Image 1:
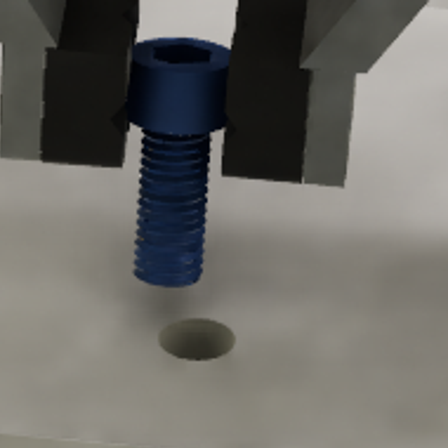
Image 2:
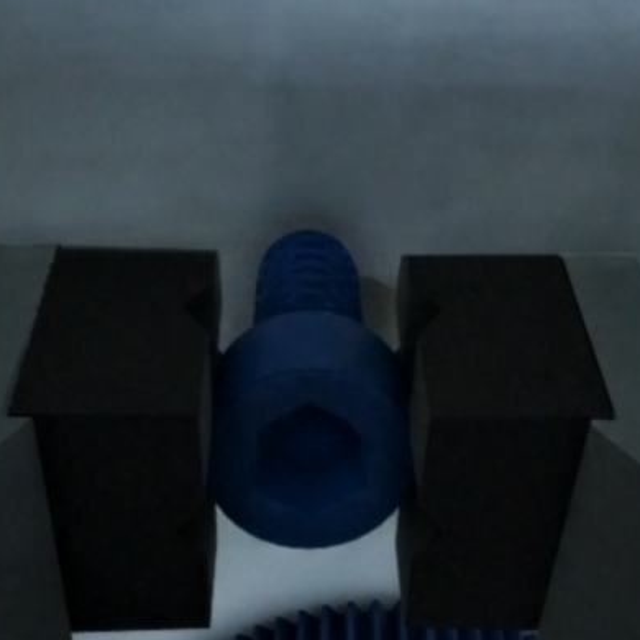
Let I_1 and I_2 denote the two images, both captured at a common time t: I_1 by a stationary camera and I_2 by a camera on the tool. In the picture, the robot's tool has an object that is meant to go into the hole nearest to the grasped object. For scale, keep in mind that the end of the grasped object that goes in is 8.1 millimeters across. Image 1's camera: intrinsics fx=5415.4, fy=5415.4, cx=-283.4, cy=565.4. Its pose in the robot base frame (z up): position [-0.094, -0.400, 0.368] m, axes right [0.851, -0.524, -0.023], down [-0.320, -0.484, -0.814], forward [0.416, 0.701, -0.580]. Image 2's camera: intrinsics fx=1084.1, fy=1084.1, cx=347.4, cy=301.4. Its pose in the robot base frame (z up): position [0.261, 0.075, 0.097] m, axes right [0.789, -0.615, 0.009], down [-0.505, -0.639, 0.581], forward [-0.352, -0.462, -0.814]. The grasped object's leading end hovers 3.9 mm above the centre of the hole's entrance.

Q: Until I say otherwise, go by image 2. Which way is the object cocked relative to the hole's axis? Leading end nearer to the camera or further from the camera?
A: Further
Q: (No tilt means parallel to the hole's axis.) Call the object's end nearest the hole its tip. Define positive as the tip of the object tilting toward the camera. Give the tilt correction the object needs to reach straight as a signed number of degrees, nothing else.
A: 11
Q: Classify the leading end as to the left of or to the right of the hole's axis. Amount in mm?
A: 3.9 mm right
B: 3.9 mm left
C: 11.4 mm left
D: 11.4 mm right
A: B
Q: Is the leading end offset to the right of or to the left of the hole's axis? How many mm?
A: Left, 3.9 mm
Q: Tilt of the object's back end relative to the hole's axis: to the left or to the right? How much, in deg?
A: Right, 1°
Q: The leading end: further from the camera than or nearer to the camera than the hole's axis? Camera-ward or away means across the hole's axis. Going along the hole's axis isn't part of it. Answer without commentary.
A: Nearer
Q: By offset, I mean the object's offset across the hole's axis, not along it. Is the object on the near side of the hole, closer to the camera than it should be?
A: Yes
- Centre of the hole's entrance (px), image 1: [196, 338]
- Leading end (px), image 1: [167, 276]
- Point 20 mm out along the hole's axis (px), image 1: [201, 192]
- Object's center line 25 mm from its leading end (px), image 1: [180, 75]
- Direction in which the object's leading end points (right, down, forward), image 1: [-0.03, 0.91, 0.42]
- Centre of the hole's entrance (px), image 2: [353, 319]
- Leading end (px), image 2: [308, 277]
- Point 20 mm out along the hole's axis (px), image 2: [357, 481]
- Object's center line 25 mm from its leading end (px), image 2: [309, 438]
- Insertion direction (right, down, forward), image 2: [-0.01, -0.58, 0.81]
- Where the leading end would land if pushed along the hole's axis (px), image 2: [309, 251]
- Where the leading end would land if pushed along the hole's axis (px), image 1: [166, 303]
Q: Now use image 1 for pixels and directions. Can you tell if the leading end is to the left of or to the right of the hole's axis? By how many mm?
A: Left, 3.6 mm
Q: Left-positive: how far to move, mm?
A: -3.6 mm
